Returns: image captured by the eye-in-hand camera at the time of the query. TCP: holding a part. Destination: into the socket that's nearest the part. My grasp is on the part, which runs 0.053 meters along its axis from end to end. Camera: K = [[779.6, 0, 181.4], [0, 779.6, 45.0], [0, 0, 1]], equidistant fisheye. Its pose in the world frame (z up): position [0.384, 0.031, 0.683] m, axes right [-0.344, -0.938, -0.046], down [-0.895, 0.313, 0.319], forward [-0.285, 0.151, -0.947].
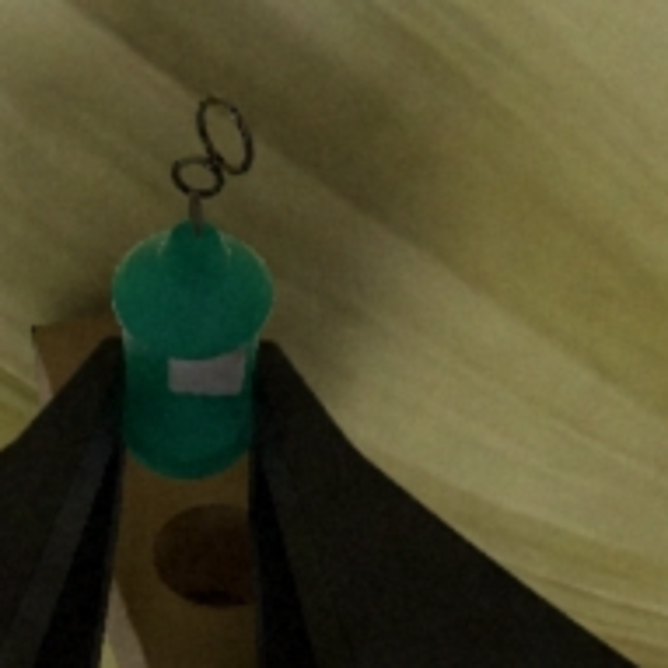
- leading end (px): (187, 421)
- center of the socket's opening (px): (220, 554)
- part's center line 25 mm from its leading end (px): (191, 319)
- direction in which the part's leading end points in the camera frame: [-0.01, 0.83, 0.55]
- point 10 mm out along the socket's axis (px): (224, 521)
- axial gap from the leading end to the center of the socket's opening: 34.8 mm
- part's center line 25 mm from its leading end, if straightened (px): (193, 281)
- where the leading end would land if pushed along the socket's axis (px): (181, 555)
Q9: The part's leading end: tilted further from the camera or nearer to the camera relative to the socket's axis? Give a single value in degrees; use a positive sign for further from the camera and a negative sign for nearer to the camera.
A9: 14.8
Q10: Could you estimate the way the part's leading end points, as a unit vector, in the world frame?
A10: [-0.90, 0.36, -0.25]
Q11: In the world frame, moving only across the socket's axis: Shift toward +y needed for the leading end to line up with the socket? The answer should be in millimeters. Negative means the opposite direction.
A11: -6.2
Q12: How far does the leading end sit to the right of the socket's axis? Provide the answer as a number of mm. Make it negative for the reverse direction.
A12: -6.6
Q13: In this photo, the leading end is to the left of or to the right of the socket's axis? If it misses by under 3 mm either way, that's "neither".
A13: left
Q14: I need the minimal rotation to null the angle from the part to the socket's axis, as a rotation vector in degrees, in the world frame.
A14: [5, 14, 0]
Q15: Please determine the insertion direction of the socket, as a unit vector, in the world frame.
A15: [-0.93, 0.37, 0.00]
